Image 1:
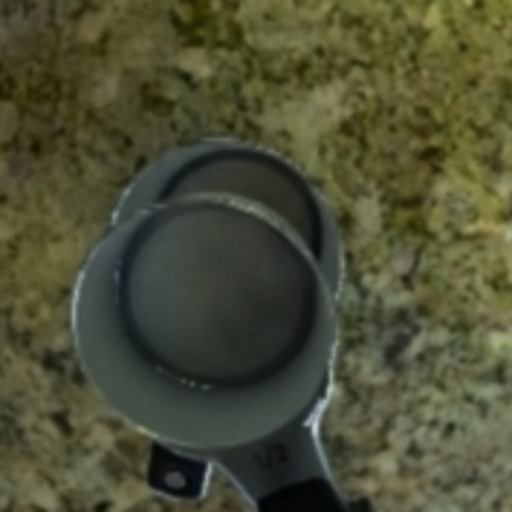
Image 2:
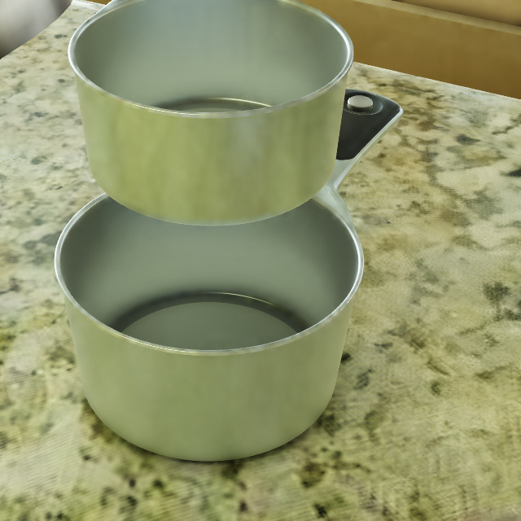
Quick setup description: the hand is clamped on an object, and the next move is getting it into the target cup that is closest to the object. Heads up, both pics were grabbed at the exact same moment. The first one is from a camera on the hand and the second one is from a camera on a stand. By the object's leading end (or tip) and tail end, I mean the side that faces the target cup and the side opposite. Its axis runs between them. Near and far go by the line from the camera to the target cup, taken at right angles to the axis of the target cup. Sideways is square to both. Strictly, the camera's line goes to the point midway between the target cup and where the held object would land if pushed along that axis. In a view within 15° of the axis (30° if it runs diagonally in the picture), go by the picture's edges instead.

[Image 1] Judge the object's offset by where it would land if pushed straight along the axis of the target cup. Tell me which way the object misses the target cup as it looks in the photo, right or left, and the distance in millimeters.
Right, 4 millimeters
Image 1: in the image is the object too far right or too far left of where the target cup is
too far right
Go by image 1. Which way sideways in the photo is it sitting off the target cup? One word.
right
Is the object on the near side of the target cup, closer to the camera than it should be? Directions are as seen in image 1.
No
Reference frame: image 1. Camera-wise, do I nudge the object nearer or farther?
nearer
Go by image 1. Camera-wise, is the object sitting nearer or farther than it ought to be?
farther
